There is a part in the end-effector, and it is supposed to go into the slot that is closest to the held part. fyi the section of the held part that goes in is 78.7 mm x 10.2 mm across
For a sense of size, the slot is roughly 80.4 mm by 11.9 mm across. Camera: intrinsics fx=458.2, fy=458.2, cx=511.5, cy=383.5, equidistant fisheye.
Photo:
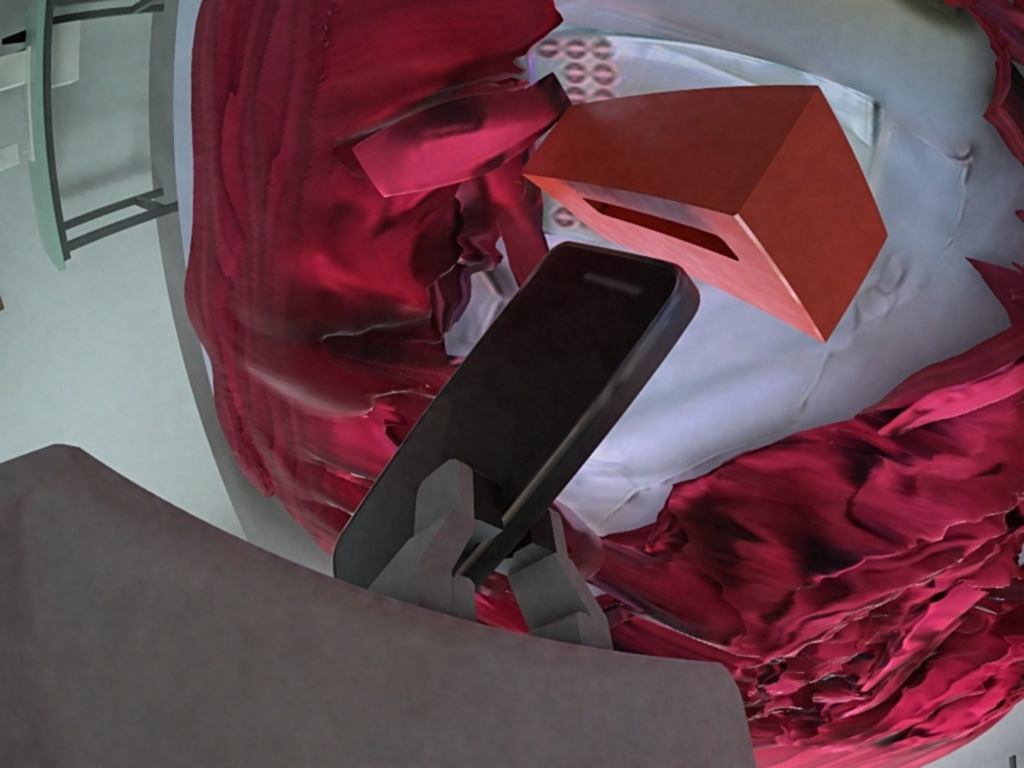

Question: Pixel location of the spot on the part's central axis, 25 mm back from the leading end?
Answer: (575, 316)
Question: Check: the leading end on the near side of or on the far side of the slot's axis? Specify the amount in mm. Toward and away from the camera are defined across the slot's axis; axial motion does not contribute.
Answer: 0 mm
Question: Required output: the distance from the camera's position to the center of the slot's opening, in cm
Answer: 15.3 cm
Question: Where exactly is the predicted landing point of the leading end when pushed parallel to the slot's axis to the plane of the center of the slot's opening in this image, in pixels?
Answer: (646, 221)
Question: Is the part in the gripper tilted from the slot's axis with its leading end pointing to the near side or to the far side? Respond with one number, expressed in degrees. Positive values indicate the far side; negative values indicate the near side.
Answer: 9
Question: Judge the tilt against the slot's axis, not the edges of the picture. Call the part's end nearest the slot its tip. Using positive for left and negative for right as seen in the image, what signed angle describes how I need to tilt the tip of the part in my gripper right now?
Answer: 2°
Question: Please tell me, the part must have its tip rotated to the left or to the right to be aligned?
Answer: To the left.
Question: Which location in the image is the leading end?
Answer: (621, 256)
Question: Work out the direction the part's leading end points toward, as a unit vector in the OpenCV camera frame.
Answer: [0.60, -0.79, -0.07]
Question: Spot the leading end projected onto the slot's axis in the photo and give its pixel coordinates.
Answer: (621, 256)
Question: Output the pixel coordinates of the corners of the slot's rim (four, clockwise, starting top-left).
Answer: (579, 196), (719, 235), (742, 263), (600, 214)
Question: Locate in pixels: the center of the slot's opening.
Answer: (646, 221)
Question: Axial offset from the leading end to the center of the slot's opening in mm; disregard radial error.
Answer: 14 mm
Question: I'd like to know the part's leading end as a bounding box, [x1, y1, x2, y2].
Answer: [563, 237, 702, 284]
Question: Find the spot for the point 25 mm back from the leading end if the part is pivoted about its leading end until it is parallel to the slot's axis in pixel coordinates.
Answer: (577, 318)
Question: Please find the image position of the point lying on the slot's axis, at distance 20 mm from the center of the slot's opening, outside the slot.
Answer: (611, 270)
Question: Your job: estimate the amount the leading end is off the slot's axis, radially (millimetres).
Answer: 0
